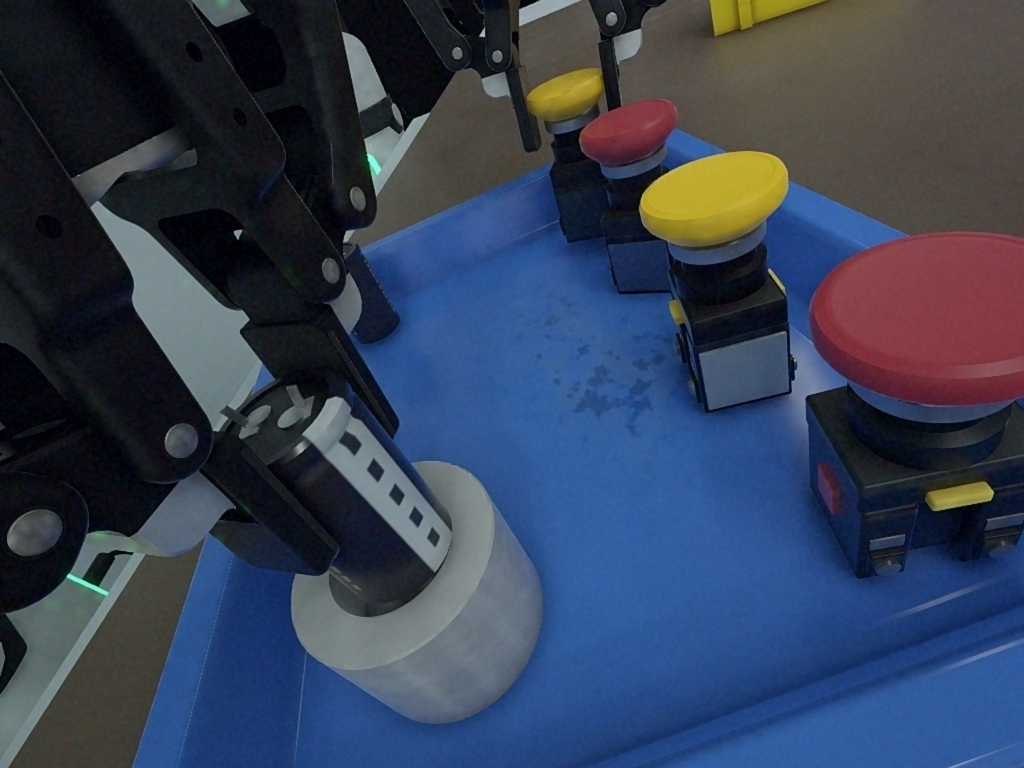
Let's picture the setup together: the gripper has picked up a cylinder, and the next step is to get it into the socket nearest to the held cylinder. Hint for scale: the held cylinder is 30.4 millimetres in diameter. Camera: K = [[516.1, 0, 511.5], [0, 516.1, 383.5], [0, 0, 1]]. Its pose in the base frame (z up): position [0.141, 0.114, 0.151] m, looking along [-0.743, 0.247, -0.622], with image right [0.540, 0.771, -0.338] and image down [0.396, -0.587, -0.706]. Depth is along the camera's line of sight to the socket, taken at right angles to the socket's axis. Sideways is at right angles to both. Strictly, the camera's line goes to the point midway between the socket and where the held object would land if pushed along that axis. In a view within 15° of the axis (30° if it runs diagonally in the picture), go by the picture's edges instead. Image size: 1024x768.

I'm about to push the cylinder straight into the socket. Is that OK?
No. Shift the cylinder 2 mm left and 3 mm farther from the camera. Then slide it straight in.
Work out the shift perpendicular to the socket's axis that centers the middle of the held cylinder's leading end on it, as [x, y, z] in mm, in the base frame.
[-2.7, -2.7, 0.0]
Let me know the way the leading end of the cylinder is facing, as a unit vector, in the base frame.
[0.00, 0.01, -1.00]
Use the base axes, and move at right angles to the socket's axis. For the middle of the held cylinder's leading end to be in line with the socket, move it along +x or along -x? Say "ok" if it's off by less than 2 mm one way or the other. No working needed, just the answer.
-x
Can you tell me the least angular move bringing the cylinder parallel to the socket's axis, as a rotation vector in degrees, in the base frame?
[-1, 0, 0]
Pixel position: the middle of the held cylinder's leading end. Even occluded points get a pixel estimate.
(400, 547)
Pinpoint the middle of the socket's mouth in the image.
(389, 548)
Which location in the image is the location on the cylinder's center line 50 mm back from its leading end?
(280, 422)
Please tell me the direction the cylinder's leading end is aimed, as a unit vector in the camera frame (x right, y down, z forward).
[0.35, 0.70, 0.62]
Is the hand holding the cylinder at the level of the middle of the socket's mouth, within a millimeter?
Yes
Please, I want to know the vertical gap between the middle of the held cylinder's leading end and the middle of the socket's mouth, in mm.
1 mm
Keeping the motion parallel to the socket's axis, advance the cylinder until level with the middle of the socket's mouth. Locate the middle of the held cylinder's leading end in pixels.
(402, 548)
